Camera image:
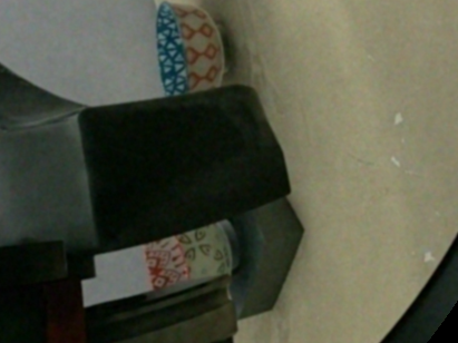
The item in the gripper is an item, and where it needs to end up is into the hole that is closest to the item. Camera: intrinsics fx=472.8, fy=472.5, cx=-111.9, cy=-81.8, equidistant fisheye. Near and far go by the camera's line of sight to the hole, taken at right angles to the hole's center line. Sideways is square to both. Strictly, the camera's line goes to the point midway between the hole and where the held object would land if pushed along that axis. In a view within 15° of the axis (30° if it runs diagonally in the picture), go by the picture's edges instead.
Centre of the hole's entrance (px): (230, 242)
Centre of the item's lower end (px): (227, 242)
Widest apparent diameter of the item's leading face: 53 px
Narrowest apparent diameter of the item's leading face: 22 px
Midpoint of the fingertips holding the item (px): (151, 217)
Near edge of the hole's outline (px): (242, 239)
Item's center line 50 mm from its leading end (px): (173, 265)
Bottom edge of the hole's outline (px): (233, 276)
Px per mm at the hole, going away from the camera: 0.4
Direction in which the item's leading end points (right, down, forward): [0.96, -0.25, -0.13]
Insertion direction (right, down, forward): [0.94, -0.18, -0.30]
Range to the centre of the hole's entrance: 45.6 cm
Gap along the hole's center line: 4.7 mm
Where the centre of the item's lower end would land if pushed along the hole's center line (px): (232, 241)
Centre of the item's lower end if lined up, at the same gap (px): (225, 244)
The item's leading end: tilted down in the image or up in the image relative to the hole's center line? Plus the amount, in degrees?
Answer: Up, 9.9°
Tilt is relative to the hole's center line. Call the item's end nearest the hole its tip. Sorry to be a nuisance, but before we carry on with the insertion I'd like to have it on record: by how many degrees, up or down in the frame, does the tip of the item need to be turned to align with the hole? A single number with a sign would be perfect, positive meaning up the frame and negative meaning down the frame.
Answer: -9.9°
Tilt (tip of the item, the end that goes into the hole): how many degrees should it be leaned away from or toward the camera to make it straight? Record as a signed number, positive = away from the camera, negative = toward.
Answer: -4.7°
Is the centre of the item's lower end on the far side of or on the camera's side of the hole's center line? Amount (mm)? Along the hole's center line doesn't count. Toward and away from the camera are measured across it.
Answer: Unclear from this view: probably between 11.0 mm to the camera's side and 2.0 mm to the far side. I'd look again from closer, or from another side.
